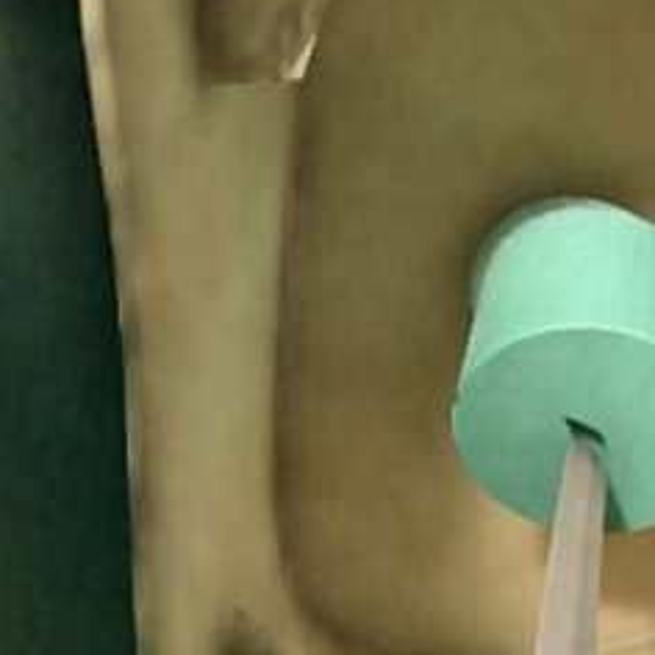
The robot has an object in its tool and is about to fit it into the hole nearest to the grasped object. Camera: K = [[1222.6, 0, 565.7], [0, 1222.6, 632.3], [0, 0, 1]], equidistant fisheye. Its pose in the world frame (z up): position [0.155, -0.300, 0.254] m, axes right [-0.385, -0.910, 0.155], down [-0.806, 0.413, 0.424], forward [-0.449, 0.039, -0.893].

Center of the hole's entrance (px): (589, 438)
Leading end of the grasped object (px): (588, 451)
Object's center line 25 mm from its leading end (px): (581, 535)
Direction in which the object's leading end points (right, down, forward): [0.06, -0.62, 0.78]
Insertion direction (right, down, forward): [0.08, -0.76, 0.64]
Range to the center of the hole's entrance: 20.1 cm
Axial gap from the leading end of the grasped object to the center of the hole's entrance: 1 mm
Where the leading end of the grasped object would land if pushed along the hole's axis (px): (589, 446)
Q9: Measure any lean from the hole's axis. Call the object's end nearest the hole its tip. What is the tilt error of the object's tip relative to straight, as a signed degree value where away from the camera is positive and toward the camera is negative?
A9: +12°
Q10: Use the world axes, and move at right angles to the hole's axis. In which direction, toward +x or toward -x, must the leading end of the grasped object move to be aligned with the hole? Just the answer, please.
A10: +x
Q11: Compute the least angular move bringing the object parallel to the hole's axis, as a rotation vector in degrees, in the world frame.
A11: [-6, -10, 2]
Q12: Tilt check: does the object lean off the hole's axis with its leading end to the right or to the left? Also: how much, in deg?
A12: Left, 1°
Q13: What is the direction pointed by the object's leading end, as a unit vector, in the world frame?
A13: [0.12, -0.28, -0.95]
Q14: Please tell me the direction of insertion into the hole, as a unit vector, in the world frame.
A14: [0.30, -0.37, -0.88]
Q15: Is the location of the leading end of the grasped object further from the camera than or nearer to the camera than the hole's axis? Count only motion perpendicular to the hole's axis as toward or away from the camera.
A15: Further
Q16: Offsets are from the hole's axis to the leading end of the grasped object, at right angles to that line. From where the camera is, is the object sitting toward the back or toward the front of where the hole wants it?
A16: back
